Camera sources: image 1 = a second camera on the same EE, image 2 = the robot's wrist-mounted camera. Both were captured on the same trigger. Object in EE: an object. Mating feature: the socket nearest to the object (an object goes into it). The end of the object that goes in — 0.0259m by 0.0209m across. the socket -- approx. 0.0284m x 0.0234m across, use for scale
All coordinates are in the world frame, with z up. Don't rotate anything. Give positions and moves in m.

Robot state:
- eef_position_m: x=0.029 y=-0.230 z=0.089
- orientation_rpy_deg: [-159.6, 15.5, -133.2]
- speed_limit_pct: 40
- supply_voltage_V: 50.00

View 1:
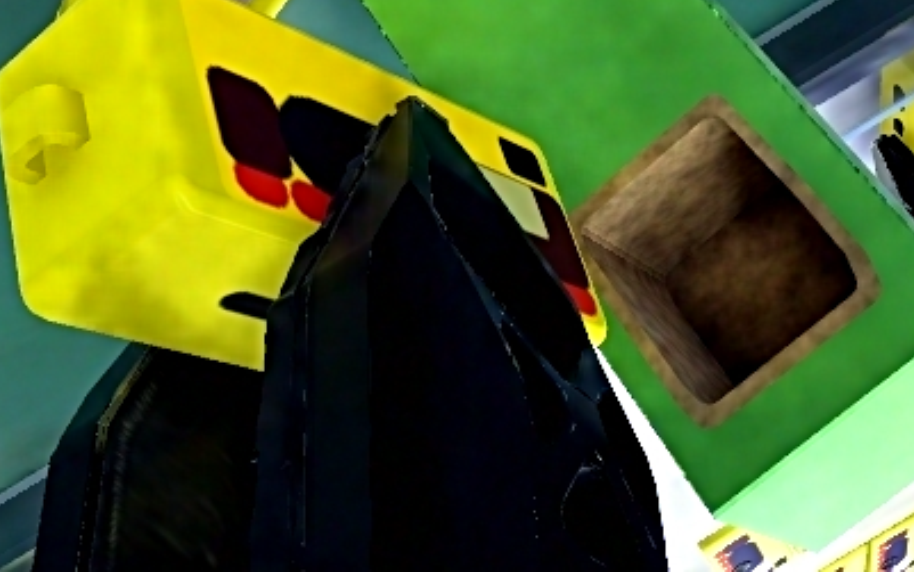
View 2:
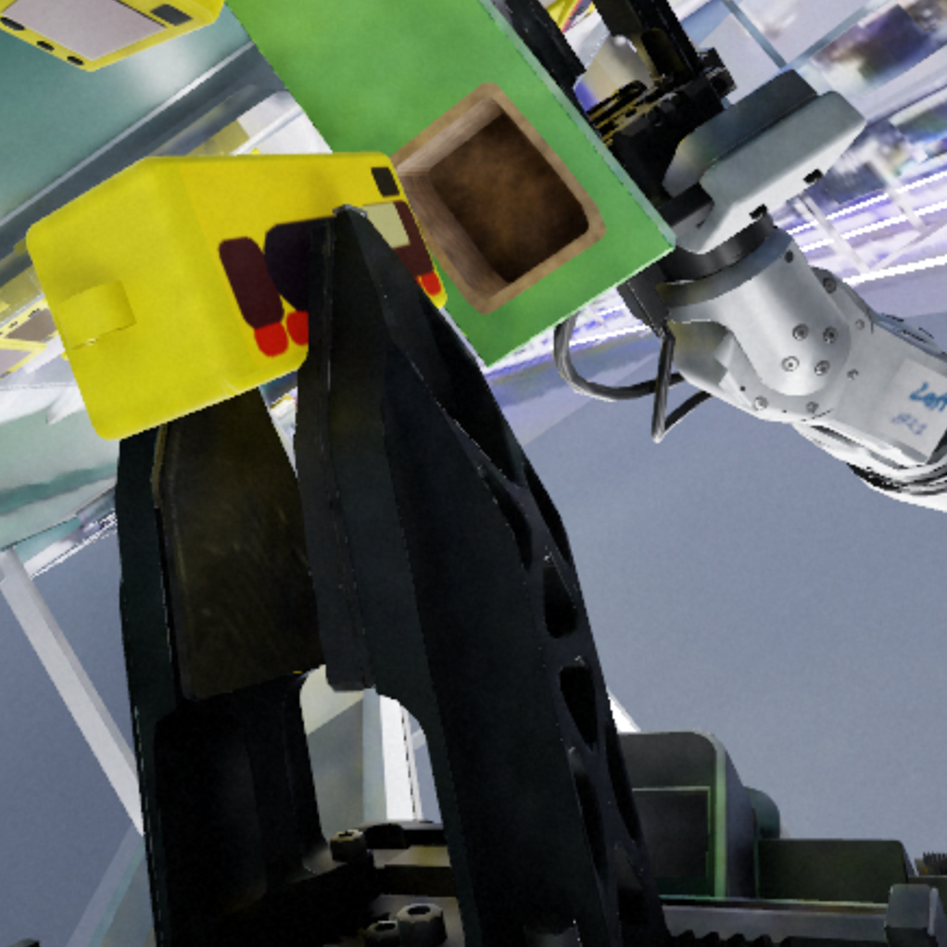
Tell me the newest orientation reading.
[-159.6, 15.5, -133.2]

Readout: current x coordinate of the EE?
0.029
